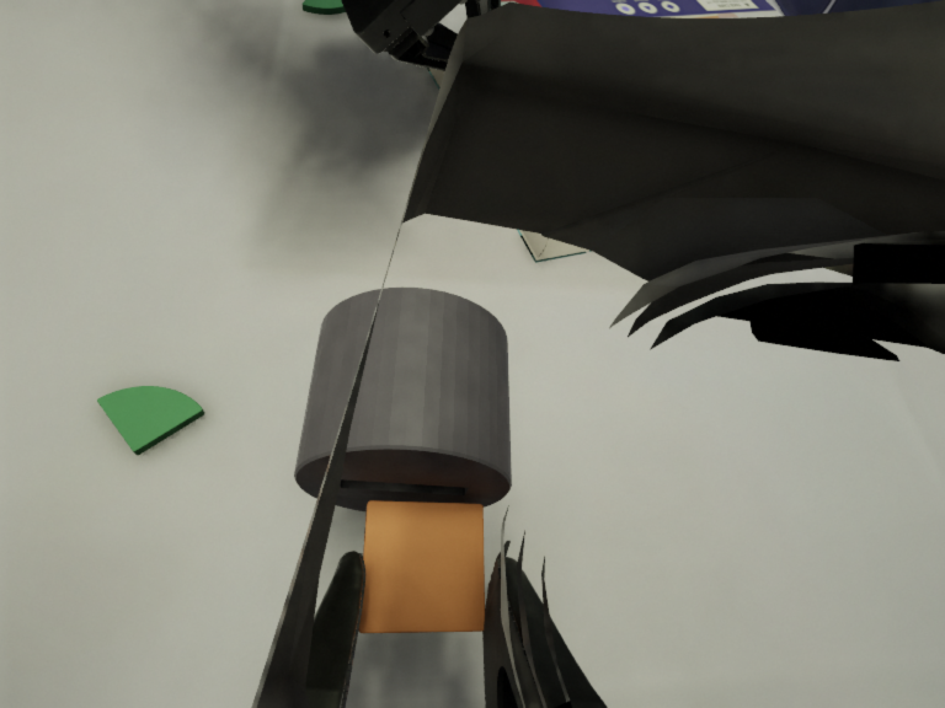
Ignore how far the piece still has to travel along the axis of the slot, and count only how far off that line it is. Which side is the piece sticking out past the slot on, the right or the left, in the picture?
right
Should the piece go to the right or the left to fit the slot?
It should go to the left.
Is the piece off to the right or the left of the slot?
It's off to the right.
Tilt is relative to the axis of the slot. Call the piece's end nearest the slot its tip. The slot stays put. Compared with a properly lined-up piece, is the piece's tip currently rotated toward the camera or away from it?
The tip is rotated 6° toward the camera.
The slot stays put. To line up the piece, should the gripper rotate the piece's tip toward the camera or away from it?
Rotate the tip 6° away from the camera.
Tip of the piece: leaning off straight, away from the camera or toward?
Toward
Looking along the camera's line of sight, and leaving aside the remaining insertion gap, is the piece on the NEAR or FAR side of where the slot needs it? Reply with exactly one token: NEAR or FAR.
FAR
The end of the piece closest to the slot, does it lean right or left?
It leans left.
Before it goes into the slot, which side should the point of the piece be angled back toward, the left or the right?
It should be angled back toward the right.
